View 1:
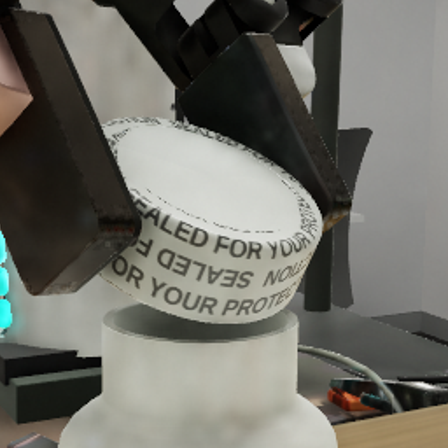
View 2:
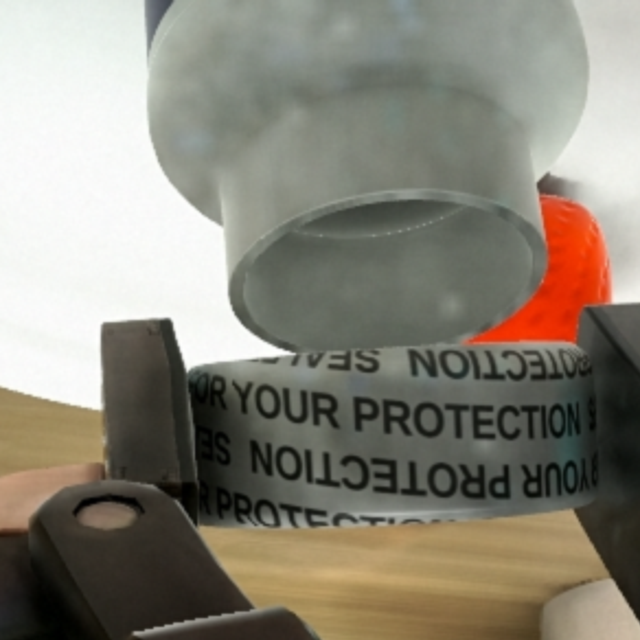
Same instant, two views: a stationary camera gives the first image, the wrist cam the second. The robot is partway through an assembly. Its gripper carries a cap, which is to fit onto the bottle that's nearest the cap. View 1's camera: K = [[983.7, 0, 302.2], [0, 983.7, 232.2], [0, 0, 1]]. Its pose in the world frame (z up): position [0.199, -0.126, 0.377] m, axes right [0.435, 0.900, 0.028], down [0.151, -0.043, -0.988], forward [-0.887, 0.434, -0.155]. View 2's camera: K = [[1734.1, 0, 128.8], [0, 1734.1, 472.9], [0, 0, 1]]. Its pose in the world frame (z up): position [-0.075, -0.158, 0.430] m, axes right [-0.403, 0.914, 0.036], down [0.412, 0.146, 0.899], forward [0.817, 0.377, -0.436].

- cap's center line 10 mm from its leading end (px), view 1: [199, 204]
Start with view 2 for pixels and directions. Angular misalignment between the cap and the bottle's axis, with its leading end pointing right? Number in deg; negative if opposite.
+3
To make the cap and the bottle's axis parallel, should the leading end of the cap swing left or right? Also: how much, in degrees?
3° left
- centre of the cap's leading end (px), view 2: [379, 355]
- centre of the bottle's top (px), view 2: [387, 283]
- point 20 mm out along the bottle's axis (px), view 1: [202, 196]
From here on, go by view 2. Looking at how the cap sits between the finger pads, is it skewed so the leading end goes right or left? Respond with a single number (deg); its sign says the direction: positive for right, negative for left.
-1
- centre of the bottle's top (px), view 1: [201, 316]
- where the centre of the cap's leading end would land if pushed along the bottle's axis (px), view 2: [369, 266]
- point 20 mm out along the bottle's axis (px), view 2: [408, 461]
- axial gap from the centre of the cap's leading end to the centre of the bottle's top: 10.1 mm
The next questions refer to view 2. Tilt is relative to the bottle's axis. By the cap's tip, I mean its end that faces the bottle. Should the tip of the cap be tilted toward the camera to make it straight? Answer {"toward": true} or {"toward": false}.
{"toward": false}
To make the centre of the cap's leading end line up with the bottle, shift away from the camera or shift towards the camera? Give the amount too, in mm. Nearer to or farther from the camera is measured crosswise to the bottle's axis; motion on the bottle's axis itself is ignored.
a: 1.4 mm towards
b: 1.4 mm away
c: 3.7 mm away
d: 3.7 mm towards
c
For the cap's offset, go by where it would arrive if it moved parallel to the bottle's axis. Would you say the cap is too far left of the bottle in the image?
Yes
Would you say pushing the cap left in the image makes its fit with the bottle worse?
Yes
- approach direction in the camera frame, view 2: [-0.04, -0.90, 0.44]
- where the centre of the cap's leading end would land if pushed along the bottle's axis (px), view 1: [177, 315]
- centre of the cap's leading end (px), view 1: [177, 255]
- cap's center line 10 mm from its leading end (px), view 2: [385, 458]
